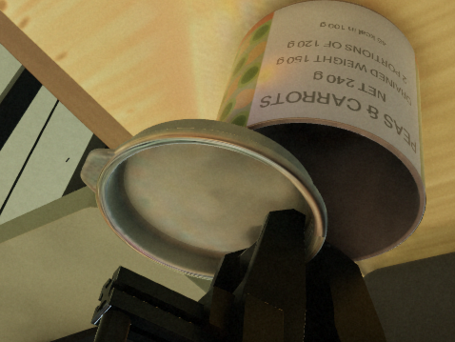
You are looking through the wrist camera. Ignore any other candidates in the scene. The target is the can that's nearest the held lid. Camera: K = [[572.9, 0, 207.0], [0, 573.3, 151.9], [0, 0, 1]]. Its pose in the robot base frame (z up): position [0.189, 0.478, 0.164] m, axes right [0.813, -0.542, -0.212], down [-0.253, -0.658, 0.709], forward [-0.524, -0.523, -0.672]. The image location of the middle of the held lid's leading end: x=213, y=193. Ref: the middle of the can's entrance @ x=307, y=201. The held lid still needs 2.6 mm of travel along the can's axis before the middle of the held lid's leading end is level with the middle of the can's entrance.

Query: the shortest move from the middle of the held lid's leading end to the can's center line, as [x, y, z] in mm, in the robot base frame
[22.3, -14.5, 0.0]
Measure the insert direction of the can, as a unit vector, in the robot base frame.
[0.00, 0.00, -1.00]
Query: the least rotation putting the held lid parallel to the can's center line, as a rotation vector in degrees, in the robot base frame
[-1, -1, 0]
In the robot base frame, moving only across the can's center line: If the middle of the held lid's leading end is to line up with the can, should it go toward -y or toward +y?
-y
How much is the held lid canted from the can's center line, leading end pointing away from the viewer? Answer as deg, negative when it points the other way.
0
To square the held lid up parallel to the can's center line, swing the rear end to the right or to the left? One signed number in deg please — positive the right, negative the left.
-1
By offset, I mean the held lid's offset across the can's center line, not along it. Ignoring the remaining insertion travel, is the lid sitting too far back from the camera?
Yes.
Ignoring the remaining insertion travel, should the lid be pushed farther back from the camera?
No.
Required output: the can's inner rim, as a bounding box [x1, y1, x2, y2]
[205, 123, 419, 261]
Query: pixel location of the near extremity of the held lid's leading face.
x=221, y=120
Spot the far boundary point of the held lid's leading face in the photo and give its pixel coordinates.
x=208, y=249
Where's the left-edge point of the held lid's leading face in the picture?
x=115, y=174
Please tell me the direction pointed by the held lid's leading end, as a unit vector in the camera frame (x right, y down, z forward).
[0.19, -0.71, 0.67]
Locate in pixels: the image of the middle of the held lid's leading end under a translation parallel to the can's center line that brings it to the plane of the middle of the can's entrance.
x=215, y=186
